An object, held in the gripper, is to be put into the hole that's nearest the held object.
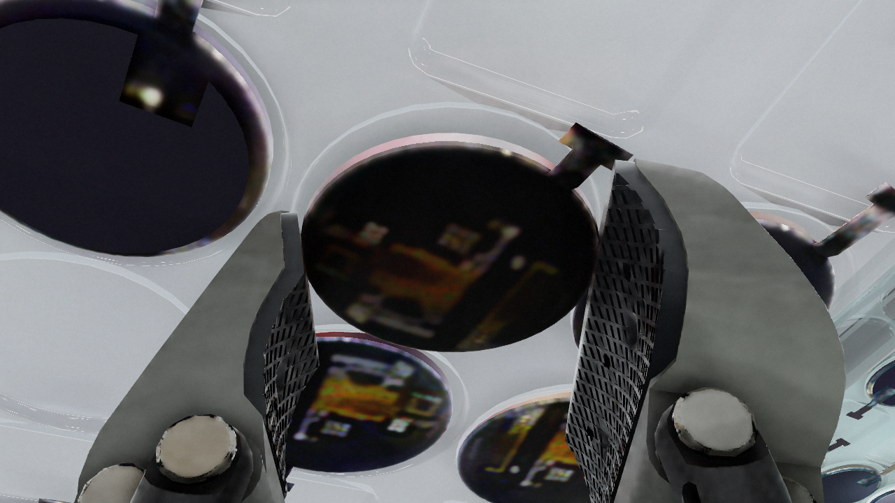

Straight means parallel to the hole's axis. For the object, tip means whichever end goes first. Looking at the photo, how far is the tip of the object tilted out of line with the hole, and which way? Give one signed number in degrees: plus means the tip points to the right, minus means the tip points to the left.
3°

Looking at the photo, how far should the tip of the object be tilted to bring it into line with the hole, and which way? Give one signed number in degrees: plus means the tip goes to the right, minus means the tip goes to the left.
-3°

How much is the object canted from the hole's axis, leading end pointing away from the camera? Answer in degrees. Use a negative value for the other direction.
-1

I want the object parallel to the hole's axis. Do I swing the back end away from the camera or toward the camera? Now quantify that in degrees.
toward, 1°

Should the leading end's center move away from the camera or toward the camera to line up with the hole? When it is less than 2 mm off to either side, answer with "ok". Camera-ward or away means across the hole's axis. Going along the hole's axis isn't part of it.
ok

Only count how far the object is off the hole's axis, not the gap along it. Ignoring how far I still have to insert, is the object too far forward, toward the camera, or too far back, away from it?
It's too far back.

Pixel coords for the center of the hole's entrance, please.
(447, 233)

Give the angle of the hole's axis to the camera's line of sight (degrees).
44°

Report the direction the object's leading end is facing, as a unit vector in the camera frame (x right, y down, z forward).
[0.02, -0.72, 0.70]

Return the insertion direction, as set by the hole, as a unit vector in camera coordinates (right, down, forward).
[-0.03, -0.70, 0.71]

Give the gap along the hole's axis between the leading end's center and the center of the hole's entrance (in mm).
2.5 mm

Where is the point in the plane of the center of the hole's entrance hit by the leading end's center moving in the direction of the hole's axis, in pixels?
(449, 237)

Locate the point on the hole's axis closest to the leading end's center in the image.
(448, 244)
